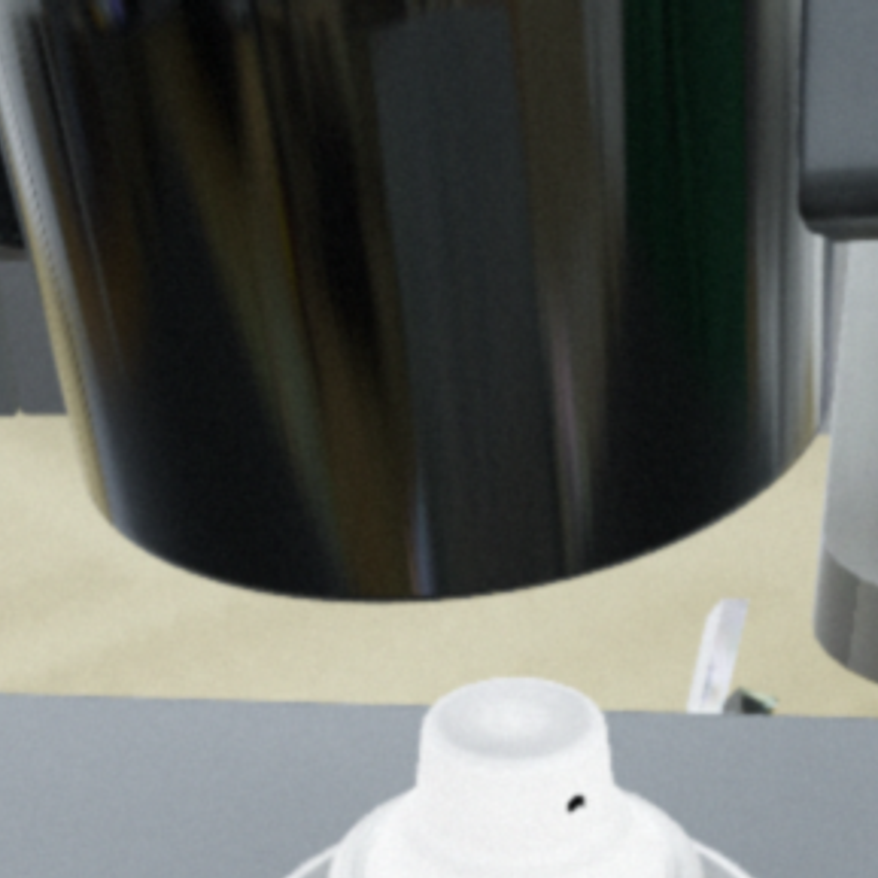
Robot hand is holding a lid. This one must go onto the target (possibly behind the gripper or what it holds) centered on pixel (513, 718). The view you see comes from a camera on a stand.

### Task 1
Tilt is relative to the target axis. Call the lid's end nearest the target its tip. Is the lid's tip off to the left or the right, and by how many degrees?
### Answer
The right, 5°
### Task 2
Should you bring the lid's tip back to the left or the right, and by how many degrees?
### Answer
The left, 5°
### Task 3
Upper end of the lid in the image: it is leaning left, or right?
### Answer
left
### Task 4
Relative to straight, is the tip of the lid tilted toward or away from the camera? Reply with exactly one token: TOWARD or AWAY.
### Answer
AWAY
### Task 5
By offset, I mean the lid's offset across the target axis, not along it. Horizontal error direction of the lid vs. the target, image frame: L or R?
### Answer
L
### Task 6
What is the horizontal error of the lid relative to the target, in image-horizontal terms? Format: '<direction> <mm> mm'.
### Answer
left 4.3 mm
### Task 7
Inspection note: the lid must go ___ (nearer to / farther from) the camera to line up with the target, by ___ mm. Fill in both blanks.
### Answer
Farther from, 4.2 mm
